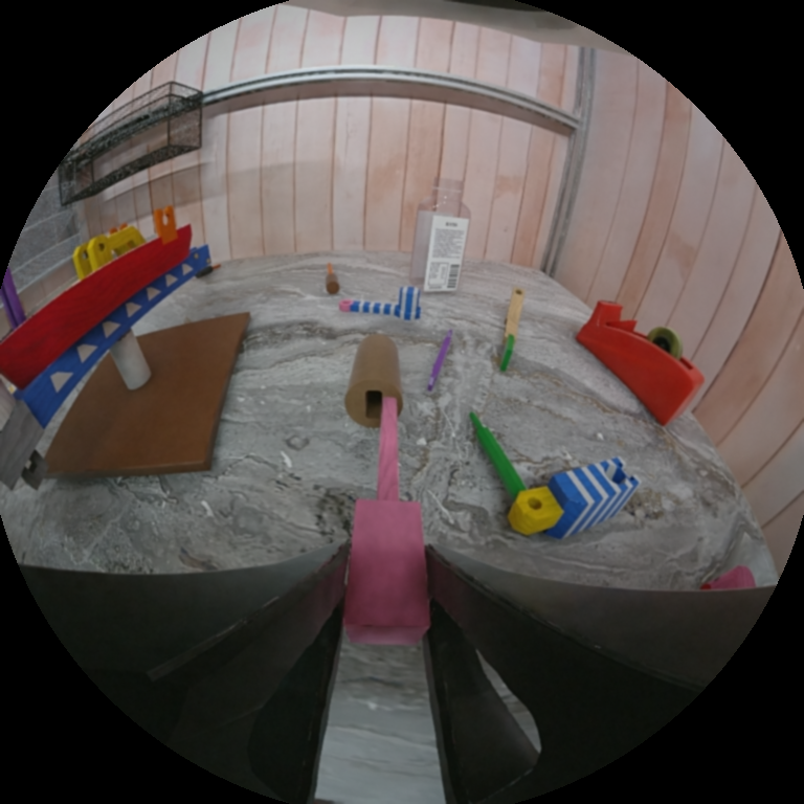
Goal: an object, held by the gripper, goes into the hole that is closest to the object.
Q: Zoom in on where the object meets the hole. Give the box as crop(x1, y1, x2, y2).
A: crop(310, 360, 430, 480)
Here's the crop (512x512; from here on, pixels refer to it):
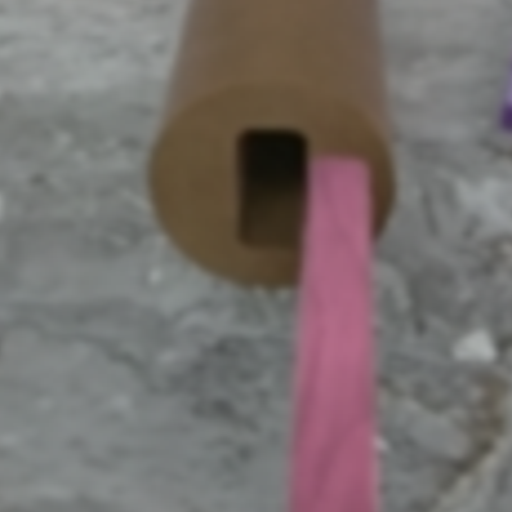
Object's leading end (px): (336, 196)
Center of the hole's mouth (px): (271, 190)
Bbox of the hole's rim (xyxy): [235, 128, 308, 249]
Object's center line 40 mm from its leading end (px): (329, 472)
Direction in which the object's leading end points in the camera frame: [-0.02, -0.51, 0.86]

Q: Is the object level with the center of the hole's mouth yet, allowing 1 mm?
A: Yes
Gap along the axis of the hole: 0.3 mm
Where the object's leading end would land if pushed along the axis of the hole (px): (336, 194)

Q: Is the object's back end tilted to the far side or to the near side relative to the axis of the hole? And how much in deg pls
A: Near side, 1 degree

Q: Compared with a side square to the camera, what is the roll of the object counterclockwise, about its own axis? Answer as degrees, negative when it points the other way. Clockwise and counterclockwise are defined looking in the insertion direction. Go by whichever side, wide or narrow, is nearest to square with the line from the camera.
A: -2

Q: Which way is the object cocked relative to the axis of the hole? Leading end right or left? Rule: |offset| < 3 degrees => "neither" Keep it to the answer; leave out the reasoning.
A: neither

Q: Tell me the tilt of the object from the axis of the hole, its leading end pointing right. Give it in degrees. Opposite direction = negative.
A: 2

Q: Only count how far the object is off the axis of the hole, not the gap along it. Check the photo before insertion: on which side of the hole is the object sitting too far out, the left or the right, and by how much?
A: The right, 6.7 mm
